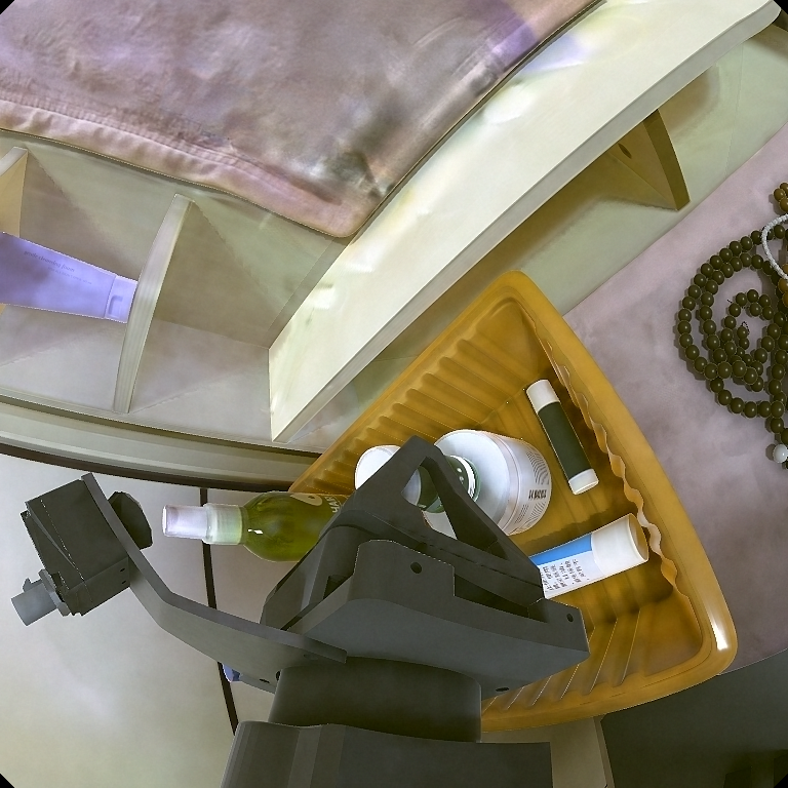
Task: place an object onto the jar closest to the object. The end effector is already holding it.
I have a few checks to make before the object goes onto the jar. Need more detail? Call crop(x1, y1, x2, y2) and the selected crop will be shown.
crop(350, 420, 500, 570)
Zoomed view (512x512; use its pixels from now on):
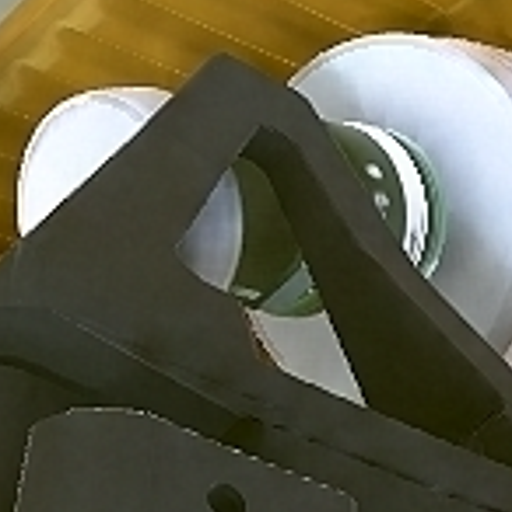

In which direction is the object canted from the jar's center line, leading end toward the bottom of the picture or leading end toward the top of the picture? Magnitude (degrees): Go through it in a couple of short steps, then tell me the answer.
Leading end at (150, 211)
10 mm back along its center line: (91, 217)
If it were straight, that would be at (89, 206)
The difference has a component of 10.9 px toward the bottom of the picture
At about 8.1 px/mm, that's 10.9 / 8.1 = 1.3 mm
Its back end leans asin(1.3 / 10) = 7° that way, so its leading end points toward the top of the picture
Final answer: 7° up
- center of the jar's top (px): (240, 216)
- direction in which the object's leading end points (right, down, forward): [0.72, 0.07, 0.69]
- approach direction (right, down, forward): [0.75, 0.20, 0.63]
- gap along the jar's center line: 18.1 mm
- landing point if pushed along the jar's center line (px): (249, 216)
